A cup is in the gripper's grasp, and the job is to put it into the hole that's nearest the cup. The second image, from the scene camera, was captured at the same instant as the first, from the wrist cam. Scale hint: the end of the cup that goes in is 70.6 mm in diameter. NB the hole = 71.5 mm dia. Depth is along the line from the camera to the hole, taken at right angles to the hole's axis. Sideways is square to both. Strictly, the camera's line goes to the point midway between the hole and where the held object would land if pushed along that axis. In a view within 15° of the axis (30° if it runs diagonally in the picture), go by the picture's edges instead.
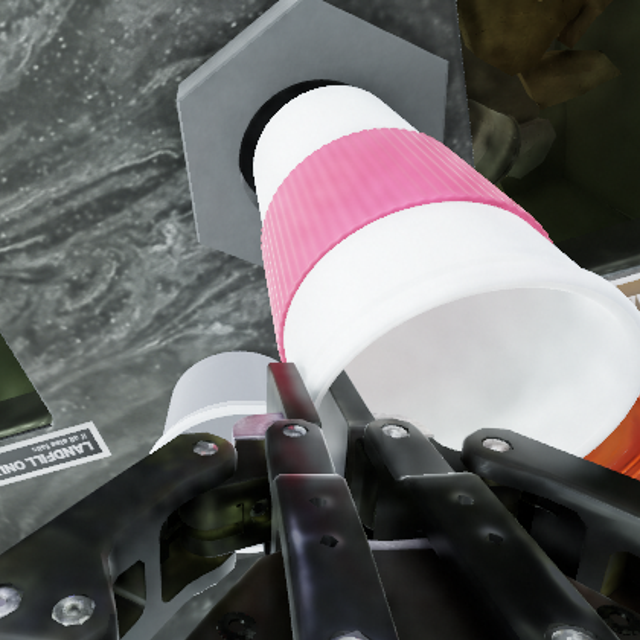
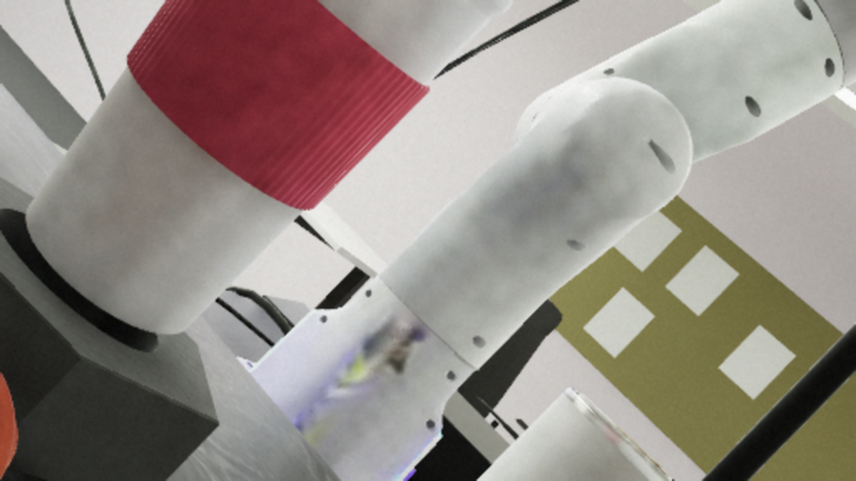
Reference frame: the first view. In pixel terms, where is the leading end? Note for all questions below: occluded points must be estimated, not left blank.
[325, 159]
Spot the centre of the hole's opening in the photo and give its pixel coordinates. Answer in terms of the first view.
[313, 159]
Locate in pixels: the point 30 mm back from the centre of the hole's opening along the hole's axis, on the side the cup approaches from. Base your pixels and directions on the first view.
[324, 179]
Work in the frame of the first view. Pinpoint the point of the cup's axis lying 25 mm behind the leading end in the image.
[339, 183]
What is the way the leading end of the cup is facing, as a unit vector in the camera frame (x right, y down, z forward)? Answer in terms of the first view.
[-0.08, -0.63, 0.77]
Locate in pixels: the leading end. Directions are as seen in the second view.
[107, 270]
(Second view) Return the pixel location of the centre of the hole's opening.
[80, 279]
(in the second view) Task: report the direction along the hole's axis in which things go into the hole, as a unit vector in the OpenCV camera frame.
[-0.70, 0.72, 0.01]
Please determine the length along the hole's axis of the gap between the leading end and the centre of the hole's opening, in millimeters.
9.2 mm
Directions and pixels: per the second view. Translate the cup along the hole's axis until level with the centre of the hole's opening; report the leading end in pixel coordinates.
[89, 289]
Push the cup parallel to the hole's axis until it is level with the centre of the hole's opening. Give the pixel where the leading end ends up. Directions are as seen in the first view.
[322, 153]
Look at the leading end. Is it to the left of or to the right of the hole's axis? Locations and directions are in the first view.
Right
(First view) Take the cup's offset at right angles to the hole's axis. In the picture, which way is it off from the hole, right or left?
right
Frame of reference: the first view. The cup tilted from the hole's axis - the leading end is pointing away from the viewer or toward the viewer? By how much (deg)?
Toward, 8.9°
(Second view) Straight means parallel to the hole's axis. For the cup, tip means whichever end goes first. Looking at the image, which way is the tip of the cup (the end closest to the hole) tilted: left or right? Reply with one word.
right
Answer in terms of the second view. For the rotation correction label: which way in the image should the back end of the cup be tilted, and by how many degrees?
Right, 3.8°
